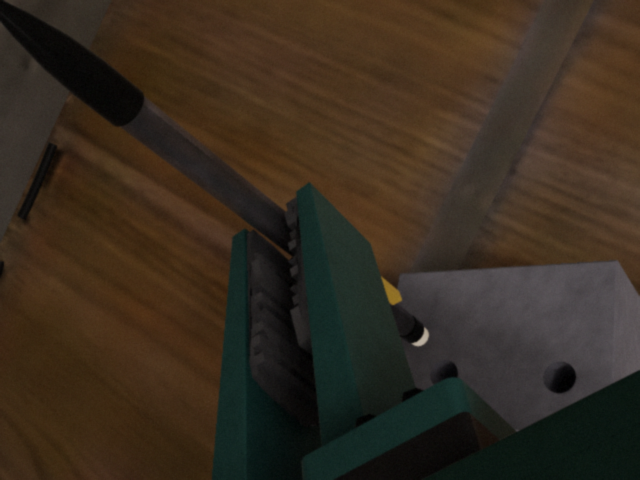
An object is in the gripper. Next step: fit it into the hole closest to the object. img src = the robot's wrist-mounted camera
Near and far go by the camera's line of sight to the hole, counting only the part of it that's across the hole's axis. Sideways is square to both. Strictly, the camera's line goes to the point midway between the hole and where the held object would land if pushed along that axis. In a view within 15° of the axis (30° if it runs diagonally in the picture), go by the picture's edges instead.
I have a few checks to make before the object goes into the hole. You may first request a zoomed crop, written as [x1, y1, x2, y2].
[340, 270, 490, 420]
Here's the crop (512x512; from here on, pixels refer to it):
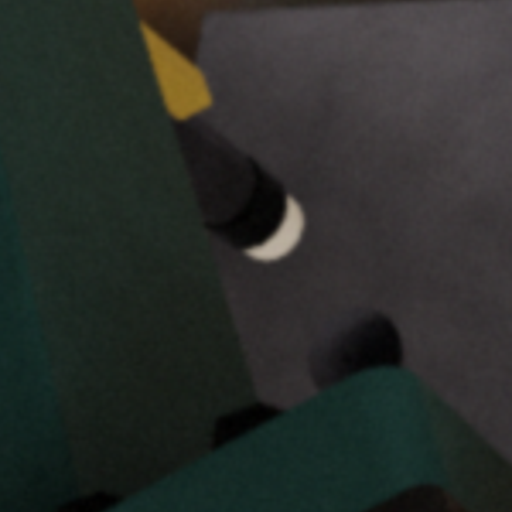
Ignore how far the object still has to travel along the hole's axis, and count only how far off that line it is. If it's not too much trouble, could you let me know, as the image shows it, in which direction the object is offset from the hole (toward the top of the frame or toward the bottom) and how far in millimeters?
Toward the top of the frame, 5 mm
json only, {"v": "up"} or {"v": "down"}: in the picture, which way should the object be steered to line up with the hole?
{"v": "down"}
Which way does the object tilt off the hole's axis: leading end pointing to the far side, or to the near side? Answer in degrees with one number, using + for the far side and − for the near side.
-1
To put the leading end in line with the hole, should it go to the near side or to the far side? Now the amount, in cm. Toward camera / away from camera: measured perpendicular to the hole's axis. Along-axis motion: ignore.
0.8 cm to the near side
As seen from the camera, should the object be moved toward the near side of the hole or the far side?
near
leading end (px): x=274, y=230
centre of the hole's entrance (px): x=354, y=356
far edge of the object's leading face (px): x=251, y=213
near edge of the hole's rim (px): x=391, y=383
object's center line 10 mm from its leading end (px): x=222, y=189
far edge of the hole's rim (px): x=319, y=329
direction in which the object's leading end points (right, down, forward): [0.55, 0.45, 0.71]
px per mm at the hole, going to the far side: 10.0
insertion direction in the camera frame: [0.54, 0.43, 0.72]
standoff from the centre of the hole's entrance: 1.0 cm
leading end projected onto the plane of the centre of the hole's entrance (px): x=323, y=266
